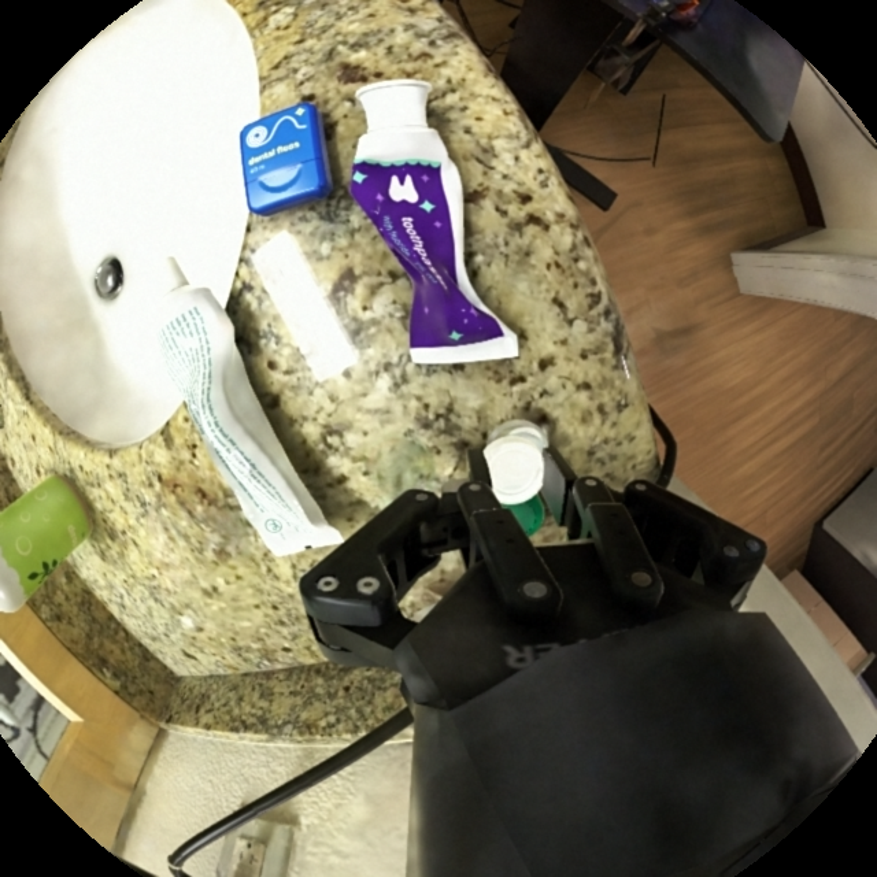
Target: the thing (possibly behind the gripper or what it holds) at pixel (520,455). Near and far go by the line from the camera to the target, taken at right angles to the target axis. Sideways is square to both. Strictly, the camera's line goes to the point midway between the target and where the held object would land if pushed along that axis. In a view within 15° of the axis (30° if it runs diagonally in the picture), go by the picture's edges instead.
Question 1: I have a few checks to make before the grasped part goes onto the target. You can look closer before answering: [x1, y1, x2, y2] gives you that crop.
[440, 360, 590, 510]
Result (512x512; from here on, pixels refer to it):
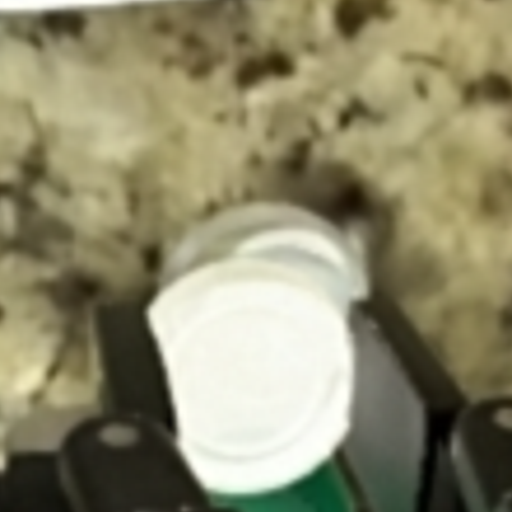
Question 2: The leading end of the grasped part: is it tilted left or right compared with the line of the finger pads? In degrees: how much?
0°
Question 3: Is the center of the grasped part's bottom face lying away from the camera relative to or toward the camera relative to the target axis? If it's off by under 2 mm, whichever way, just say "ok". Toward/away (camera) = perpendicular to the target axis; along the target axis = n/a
ok
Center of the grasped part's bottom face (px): [240, 368]
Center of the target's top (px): [273, 324]
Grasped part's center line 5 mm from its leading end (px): [246, 383]
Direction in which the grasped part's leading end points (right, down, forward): [0.02, -0.31, 0.95]
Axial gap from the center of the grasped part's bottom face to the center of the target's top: 0.78 cm
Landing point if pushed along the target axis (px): [230, 344]
